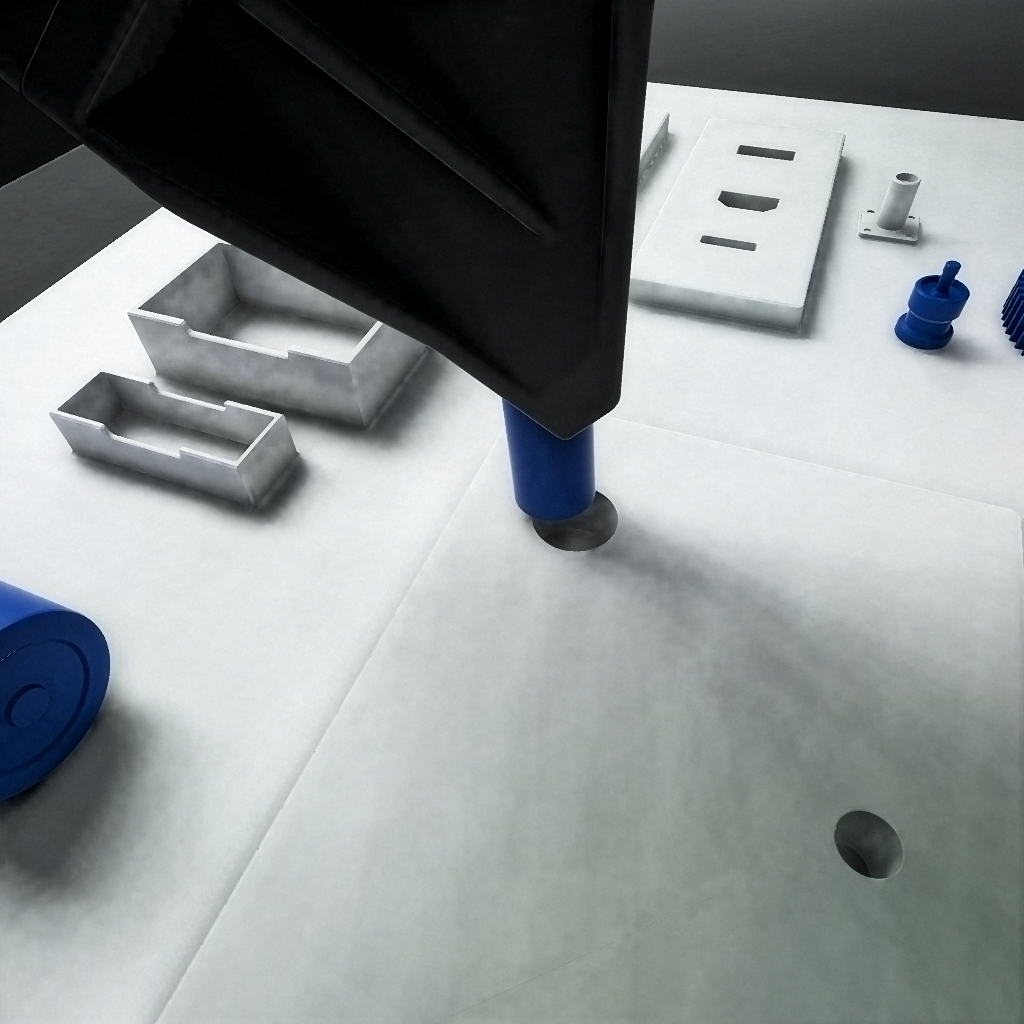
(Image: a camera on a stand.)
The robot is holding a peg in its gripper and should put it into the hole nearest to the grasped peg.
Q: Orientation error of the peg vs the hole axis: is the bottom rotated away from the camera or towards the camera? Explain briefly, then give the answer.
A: If it were straight, the peg would be seen about 42° from end-on
It's seen about 46° from end-on
Its top leans 46 - 42 = 4° away from the camera, so its bottom points towards the camera
So: towards
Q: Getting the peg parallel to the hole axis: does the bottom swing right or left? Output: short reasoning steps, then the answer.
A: Bottom at x=554, y=493
10 mm back along its center line: x=551, y=455
If it were straight, that would be at x=555, y=457
The difference has a component of 3.5 px left
At about 5.31 px/mm, that's 3.5 / 5.31 = 0.7 mm
Its top leans asin(0.7 / 10) = 4° that way, so its bottom points right
So: left
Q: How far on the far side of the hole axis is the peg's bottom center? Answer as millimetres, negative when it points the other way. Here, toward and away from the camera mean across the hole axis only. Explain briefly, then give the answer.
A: Bottom at x=554, y=493, hole at x=574, y=517
Gap along the axis ≈ 3.3 mm
Pushed straight in, it lands at x=554, y=504
Its miss has a component of 12.4 px away from the camera
Scale that way ≈ 3.77 px/mm
Offset = 12.4 / 3.77 = 3.3 mm
So: 3.3
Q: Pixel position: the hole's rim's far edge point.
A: x=575, y=486
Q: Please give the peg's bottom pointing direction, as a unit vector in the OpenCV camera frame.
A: [0.10, 0.71, 0.70]
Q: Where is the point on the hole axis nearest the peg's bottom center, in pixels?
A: x=575, y=506
